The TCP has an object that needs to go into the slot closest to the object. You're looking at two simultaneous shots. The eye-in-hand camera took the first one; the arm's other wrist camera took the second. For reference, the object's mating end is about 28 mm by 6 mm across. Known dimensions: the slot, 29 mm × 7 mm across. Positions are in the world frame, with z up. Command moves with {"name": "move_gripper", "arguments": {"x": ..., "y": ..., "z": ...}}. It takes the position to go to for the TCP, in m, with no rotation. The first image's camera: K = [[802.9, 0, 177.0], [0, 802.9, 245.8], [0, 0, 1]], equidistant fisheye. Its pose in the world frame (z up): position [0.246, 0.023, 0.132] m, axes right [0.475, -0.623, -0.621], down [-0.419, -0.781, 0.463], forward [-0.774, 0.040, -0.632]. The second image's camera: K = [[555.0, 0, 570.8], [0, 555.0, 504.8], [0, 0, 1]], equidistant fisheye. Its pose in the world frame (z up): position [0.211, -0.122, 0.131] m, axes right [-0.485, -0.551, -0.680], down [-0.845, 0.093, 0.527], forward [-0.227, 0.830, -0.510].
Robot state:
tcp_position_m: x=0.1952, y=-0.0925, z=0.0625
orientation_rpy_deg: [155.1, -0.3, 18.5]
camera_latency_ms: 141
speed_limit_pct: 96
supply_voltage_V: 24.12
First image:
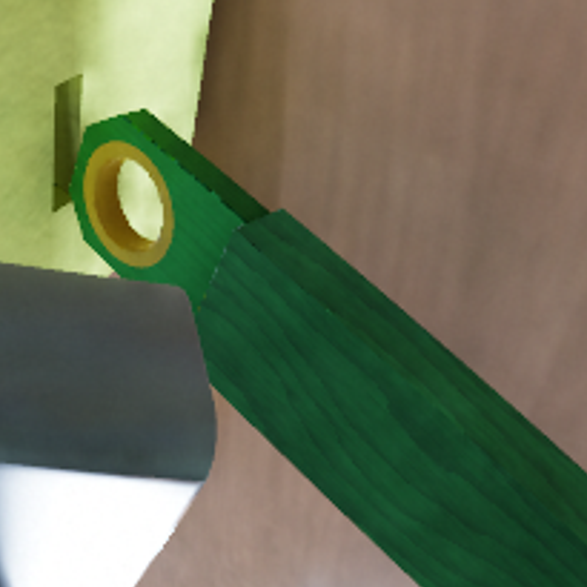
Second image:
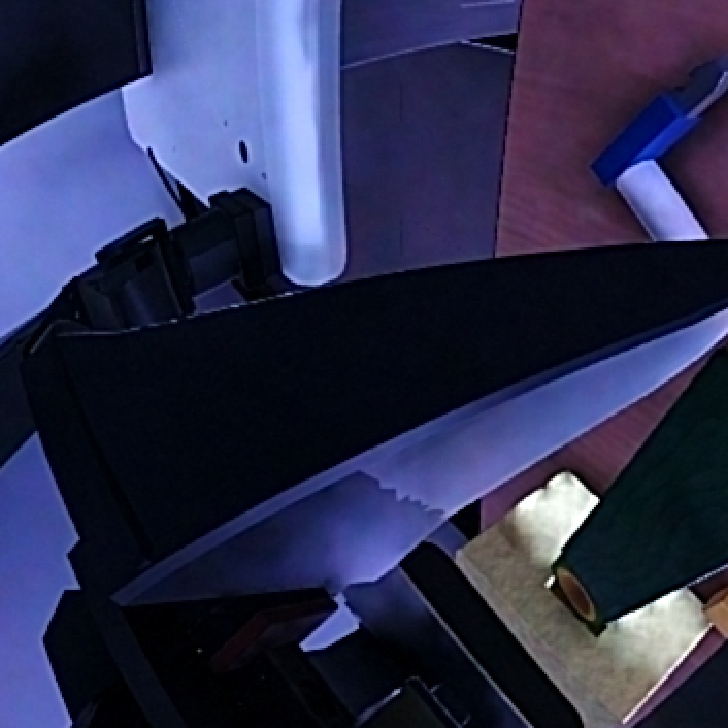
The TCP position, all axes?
x=0.1952, y=-0.0925, z=0.0625
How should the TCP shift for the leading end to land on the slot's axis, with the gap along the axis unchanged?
{"name": "move_gripper", "arguments": {"x": 0.1930, "y": -0.0937, "z": 0.0607}}
